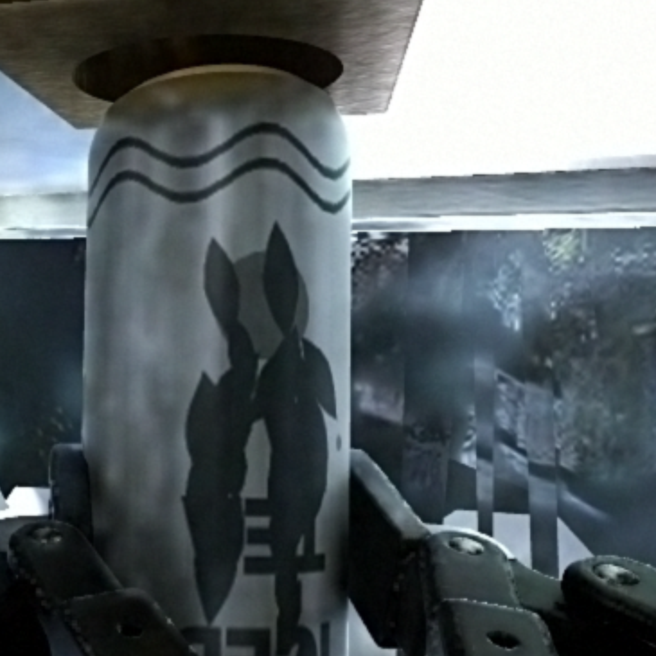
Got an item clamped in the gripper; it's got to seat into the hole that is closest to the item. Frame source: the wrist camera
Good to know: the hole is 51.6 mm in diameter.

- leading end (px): [216, 105]
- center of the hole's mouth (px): [203, 78]
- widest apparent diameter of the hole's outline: 271 px
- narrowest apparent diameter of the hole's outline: 76 px
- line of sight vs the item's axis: 68°
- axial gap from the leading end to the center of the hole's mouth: 4.3 mm
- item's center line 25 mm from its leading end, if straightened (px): [212, 232]
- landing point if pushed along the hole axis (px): [217, 83]
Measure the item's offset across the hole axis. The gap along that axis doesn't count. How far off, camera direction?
3.5 mm too far from the camera.
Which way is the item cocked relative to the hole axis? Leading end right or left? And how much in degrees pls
1° left
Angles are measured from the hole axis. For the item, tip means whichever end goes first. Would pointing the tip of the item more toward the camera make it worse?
No
